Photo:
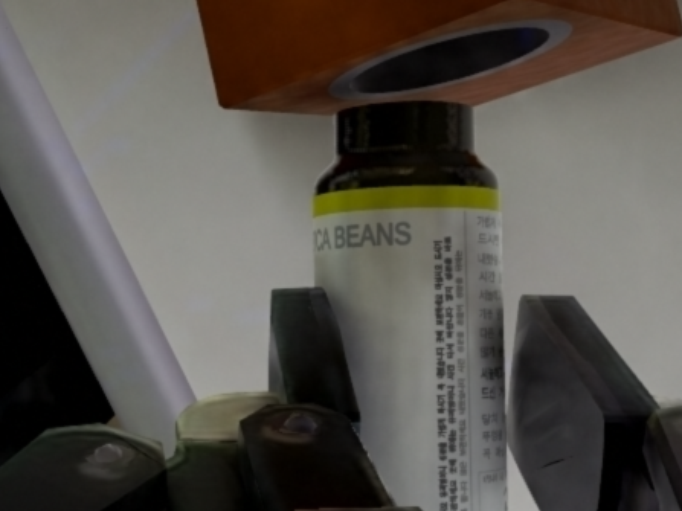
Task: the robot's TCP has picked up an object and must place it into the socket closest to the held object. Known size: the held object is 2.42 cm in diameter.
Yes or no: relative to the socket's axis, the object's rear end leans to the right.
no
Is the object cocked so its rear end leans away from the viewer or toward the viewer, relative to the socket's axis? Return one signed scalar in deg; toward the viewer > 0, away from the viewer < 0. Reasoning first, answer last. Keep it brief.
If it were straight, the object would be seen about 80° from end-on
It's seen about 81° from end-on
Its rear end leans 81 - 80 = 1° away from the viewer, so its leading end points toward the viewer
=> -1
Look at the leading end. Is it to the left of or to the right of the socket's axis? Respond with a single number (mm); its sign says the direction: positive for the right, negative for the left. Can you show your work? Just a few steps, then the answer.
Leading end at [403, 113], socket at [448, 62]
Gap along the axis ≈ 5.2 mm
Pushed straight in, it lands at [394, 75]
Its miss has a component of 54.8 px to the left
Scale that way ≈ 7.82 px/mm
Offset = 54.8 / 7.82 = 7.0 mm
=> -7.0
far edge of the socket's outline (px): [450, 81]
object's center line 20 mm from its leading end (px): [406, 265]
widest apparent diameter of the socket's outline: 206 px
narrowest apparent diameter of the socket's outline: 40 px
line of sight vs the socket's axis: 78°
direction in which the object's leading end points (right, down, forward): [-0.02, -1.00, 0.03]
